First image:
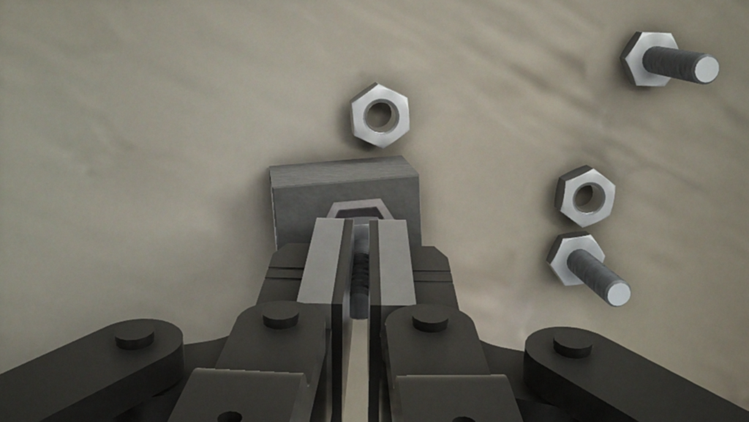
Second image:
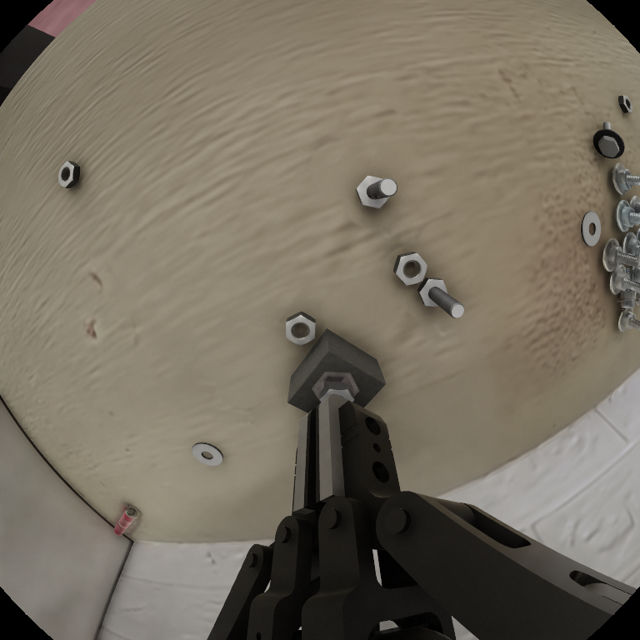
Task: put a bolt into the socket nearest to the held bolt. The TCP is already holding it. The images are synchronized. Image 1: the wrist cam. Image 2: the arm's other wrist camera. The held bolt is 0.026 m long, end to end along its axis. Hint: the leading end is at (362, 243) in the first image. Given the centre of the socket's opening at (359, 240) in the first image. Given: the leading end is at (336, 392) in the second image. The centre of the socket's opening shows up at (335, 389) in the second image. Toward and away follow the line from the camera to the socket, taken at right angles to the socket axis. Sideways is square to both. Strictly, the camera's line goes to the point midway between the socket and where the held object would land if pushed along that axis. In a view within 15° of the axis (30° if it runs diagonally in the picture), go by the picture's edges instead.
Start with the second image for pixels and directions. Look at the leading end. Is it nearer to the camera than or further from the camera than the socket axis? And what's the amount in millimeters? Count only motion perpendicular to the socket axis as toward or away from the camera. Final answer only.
0 mm
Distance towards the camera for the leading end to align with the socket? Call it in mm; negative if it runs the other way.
0
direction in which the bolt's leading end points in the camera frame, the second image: [-0.02, -0.54, 0.84]
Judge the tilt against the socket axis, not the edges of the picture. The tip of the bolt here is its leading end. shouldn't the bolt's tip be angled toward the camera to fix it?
no
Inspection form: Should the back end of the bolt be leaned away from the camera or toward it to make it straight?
The back end should be leaned 11° toward the camera.
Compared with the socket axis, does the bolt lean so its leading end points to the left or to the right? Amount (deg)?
right, 1 degree
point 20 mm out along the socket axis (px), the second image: (339, 423)
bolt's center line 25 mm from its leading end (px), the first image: (359, 302)
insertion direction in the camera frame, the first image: [-0.15, -0.25, 0.96]
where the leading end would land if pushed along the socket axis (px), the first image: (360, 240)
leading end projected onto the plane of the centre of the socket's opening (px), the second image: (336, 389)
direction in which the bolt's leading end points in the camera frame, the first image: [0.01, -0.37, 0.93]
